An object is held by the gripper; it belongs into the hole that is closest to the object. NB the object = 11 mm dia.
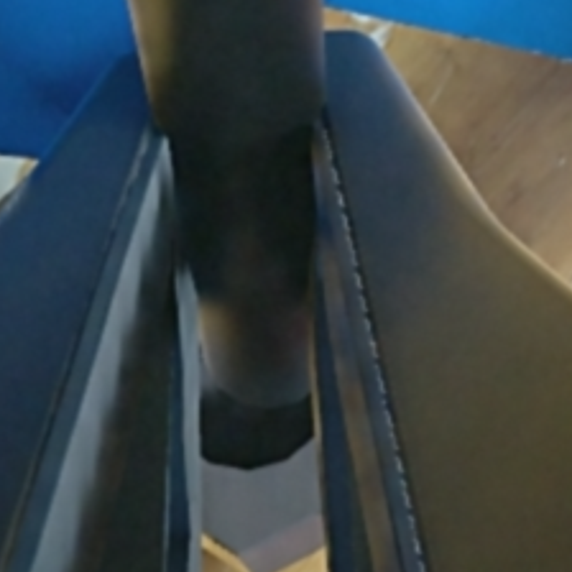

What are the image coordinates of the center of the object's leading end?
[269, 350]
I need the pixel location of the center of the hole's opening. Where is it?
[246, 382]
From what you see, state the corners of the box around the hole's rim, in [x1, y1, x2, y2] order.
[161, 297, 332, 469]
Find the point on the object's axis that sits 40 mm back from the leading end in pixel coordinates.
[240, 113]
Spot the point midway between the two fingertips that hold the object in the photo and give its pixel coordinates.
[245, 118]
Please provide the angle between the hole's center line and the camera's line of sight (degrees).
14.0°
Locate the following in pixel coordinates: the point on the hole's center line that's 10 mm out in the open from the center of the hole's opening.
[234, 353]
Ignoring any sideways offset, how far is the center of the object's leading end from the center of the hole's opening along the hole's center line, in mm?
Unclear when looking along the axis: probably 0 to 15 mm. A look from the side would settle it.
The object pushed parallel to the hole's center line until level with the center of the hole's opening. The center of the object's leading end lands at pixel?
[271, 356]
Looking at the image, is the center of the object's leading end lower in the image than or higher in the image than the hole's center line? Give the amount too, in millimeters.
Higher, 2 mm
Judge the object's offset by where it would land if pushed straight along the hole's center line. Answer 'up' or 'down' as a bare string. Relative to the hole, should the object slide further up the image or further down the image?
down
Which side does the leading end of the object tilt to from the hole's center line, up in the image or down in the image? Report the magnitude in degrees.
Down, 7.7°
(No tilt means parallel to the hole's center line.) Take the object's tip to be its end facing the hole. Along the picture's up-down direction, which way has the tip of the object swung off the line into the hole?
Downward
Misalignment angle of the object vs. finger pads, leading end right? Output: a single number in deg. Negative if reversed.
0.1
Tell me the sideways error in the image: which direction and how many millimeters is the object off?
Right, 2 mm
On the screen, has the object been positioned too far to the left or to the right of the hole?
It has been positioned too far to the right.
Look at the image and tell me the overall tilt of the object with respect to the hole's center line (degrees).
8.1°
